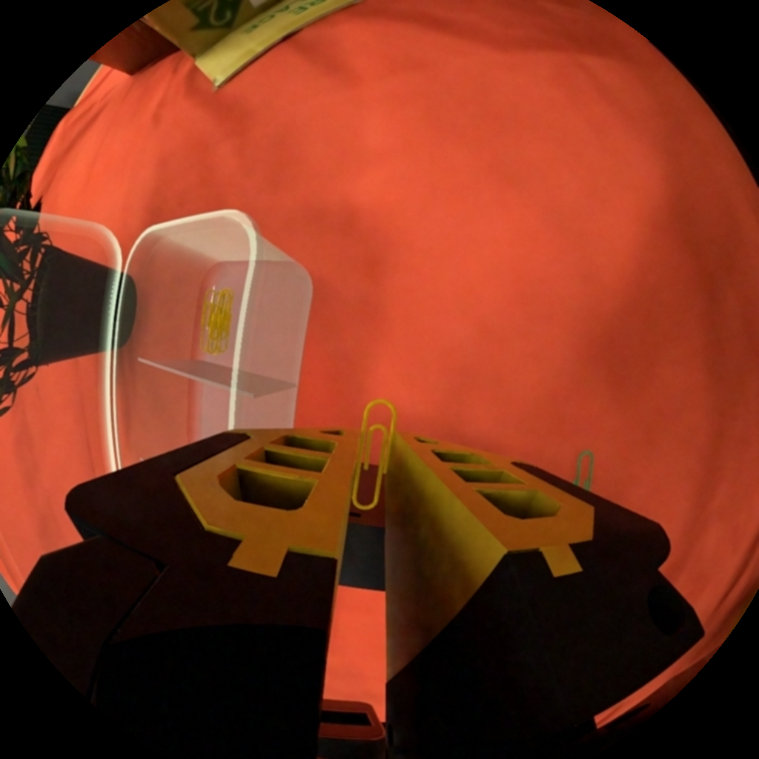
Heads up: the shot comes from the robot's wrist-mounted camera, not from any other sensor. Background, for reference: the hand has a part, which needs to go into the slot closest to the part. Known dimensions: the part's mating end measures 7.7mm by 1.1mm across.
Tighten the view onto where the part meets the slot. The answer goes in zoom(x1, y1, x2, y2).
zoom(290, 390, 420, 520)
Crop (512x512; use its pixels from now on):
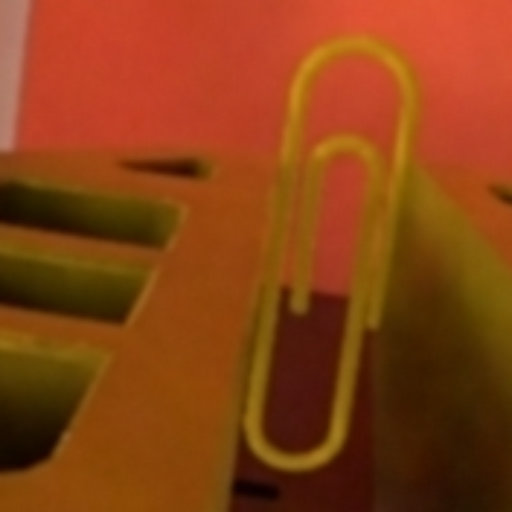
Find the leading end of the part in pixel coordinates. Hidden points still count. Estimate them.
(289, 468)
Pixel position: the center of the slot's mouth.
(225, 484)
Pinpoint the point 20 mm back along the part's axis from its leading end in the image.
(323, 236)
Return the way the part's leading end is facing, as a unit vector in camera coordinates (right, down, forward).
[-0.14, 0.98, 0.14]
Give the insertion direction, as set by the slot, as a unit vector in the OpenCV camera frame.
[-0.16, 0.98, 0.12]
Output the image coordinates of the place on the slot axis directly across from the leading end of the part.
(229, 457)
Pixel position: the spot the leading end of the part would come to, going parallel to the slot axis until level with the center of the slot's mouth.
(285, 495)
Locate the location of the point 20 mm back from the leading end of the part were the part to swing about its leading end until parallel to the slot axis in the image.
(329, 235)
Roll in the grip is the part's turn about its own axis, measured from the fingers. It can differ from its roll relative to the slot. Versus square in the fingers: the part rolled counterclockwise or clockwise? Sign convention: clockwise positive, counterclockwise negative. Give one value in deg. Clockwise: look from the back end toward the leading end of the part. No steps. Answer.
1
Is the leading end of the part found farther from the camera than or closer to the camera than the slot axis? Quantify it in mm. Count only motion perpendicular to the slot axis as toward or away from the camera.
0.2 mm closer
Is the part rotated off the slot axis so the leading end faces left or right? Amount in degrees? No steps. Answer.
1° right
